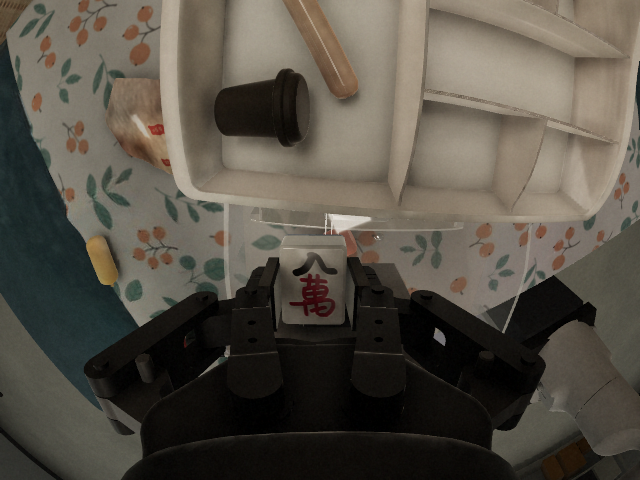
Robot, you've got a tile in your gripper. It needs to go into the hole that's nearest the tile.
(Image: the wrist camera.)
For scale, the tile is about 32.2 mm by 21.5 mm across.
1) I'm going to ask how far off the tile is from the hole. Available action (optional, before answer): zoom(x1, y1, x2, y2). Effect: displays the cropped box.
zoom(180, 150, 390, 360)
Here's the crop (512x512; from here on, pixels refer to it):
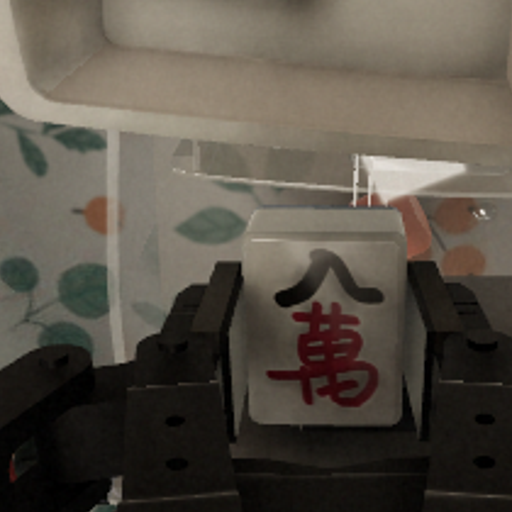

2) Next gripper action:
Swing the tile's rear end 7 degrees nearer to the camera, pivoting on its leading end. Turn it 2 degrees anticlockwise, as seen from its rear end. Shift the tile 11.3 mm to the right and 5.5 mm further from the camera. Then slide it straight in.
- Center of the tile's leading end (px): [326, 402]
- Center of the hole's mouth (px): [376, 399]
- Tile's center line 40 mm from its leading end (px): [325, 231]
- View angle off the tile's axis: 60 degrees
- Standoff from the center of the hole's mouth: 2.6 mm
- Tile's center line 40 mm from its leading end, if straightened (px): [330, 241]
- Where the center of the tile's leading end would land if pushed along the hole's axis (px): [326, 412]
